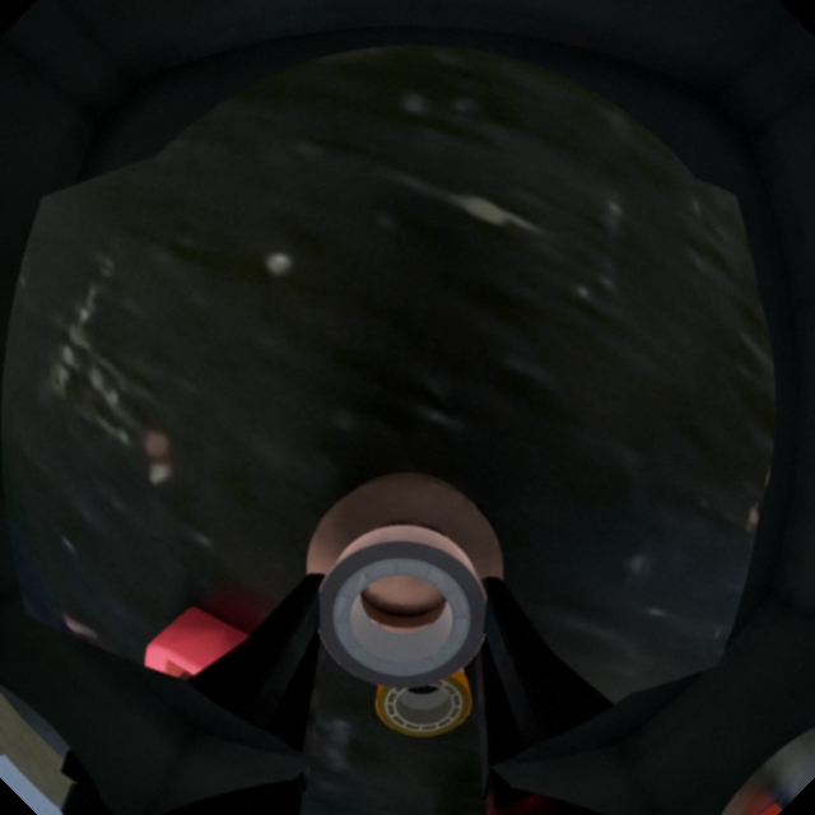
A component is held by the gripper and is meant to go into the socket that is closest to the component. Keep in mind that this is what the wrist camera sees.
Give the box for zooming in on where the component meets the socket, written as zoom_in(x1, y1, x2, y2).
zoom_in(270, 440, 570, 740)
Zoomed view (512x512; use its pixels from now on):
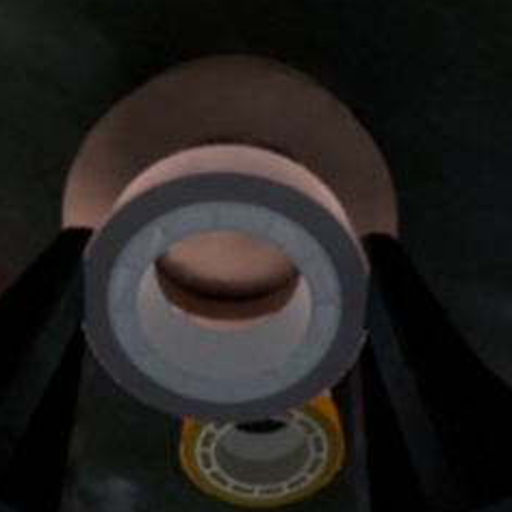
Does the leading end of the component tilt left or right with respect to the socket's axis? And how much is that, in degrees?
0 deg
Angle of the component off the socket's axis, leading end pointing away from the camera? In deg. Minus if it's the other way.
0
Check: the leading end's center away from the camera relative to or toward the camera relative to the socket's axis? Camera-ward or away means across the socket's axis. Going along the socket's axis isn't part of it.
Toward
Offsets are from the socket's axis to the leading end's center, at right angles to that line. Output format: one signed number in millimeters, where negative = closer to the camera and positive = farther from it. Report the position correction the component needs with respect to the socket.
6.1
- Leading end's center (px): (227, 266)
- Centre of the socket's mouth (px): (228, 233)
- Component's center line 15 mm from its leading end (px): (224, 303)
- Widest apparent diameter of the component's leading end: 254 px
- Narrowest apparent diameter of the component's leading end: 226 px
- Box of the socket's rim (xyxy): [127, 135, 330, 321]
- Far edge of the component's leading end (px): (217, 371)
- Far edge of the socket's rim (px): (220, 321)
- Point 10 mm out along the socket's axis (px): (226, 248)
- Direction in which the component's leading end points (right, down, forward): [0.02, 0.11, 0.99]
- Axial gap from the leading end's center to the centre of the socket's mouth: 34.4 mm
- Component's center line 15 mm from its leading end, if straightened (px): (224, 303)
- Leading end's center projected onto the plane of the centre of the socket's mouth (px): (232, 208)
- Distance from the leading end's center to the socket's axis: 6.1 mm
